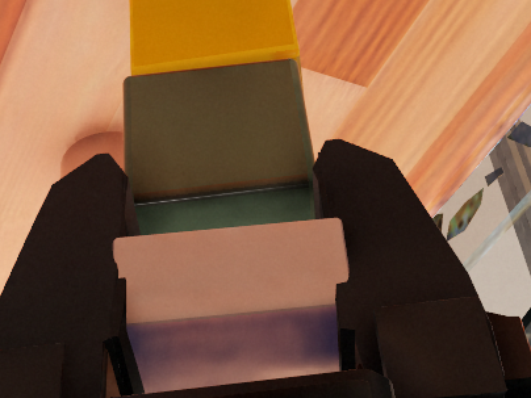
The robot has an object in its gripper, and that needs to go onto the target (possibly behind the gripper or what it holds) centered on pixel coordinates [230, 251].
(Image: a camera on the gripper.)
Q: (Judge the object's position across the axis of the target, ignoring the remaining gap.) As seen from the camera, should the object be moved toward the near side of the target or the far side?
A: far

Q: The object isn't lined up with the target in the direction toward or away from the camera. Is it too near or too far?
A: Too near

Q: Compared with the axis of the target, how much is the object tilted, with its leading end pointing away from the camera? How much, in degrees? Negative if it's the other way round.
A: 1

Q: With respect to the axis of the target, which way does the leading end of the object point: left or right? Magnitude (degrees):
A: 1° right

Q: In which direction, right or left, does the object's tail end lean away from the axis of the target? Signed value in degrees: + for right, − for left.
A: -1

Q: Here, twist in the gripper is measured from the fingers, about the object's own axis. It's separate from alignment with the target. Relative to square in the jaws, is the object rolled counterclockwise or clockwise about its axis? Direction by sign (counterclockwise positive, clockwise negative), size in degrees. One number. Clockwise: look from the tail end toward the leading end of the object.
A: -1

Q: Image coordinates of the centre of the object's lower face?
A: (234, 292)

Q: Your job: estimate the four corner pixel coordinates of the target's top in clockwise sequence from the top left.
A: (122, 202), (320, 179), (323, 294), (148, 316)

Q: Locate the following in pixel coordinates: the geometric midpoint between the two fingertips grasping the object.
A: (227, 200)

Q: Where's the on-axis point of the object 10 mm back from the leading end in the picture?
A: (238, 352)

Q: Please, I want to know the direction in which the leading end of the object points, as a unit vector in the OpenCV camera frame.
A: [-0.10, -0.71, 0.69]

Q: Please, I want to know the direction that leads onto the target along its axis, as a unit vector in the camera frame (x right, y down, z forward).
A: [-0.13, -0.72, 0.68]

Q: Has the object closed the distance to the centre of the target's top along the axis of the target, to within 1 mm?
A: No

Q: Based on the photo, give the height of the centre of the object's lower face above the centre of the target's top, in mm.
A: 18.8

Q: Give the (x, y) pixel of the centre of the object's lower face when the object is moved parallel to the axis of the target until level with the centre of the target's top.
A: (223, 192)

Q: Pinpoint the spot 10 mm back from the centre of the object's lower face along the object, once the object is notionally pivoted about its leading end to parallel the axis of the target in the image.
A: (240, 352)
